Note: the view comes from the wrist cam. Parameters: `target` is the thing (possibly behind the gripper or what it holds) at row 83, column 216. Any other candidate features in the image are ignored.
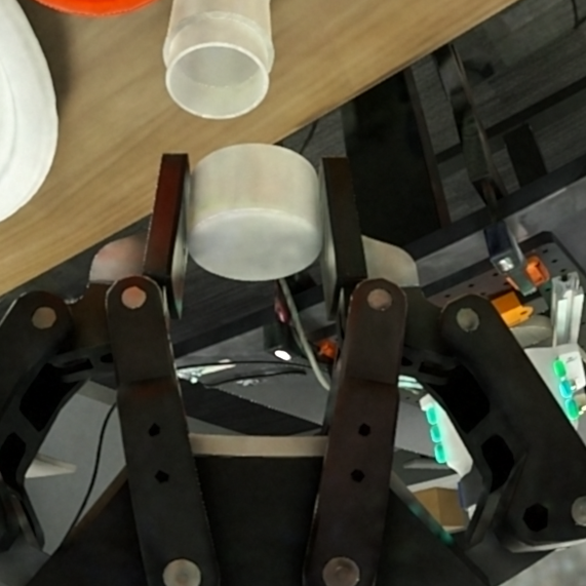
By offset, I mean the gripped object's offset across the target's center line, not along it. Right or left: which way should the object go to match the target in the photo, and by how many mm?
Left, 10.9 mm
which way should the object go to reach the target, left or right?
left
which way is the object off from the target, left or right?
right
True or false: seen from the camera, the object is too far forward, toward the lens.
False
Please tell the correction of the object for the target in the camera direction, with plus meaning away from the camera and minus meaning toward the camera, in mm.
-4.1 mm
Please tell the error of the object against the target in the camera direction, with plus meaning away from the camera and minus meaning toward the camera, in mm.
+4.1 mm
